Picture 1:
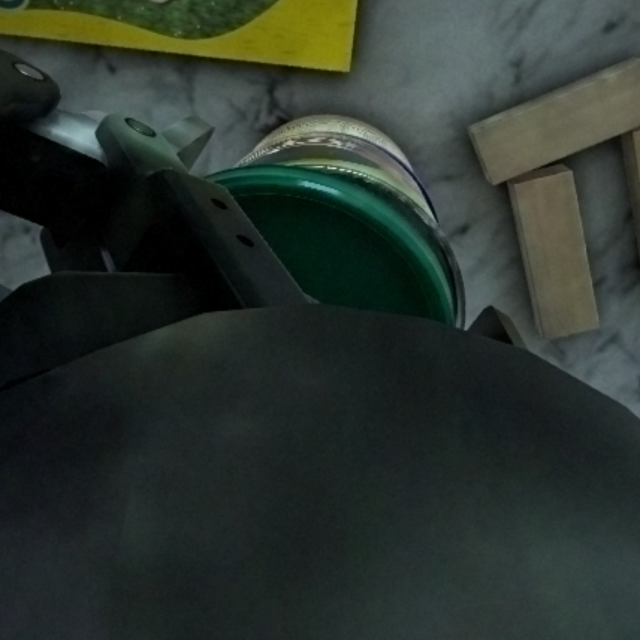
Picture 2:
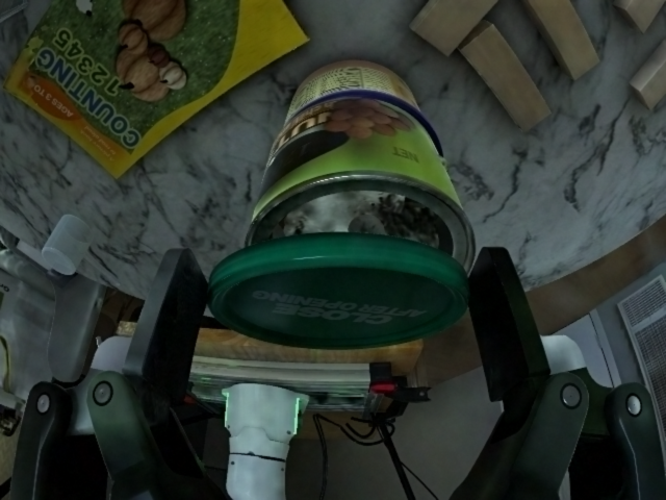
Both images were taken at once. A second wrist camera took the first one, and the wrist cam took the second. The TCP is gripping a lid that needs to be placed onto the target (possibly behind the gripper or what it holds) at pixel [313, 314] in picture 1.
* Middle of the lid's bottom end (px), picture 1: [284, 319]
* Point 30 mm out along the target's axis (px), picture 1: [305, 367]
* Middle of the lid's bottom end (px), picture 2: [338, 300]
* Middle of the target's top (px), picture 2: [360, 271]
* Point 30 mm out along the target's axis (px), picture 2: [363, 348]
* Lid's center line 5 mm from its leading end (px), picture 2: [338, 314]
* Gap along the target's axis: 12.3 mm
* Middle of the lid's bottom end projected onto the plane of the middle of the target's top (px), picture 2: [339, 272]
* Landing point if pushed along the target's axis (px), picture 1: [289, 300]
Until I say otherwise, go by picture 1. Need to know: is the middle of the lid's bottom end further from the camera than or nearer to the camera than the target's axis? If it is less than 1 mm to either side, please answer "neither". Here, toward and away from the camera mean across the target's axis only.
Nearer
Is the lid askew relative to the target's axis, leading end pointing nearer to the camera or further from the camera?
Nearer
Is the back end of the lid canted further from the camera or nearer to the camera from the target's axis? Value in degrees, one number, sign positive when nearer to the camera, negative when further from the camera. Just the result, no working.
-11
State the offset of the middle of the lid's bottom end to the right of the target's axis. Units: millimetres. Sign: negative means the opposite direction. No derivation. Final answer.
-7.3
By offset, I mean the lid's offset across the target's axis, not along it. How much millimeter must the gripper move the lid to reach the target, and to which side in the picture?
7.3 mm to the right
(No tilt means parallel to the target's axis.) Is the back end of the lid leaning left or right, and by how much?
Left, 4°
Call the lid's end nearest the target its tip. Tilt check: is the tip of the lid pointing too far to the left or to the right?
right
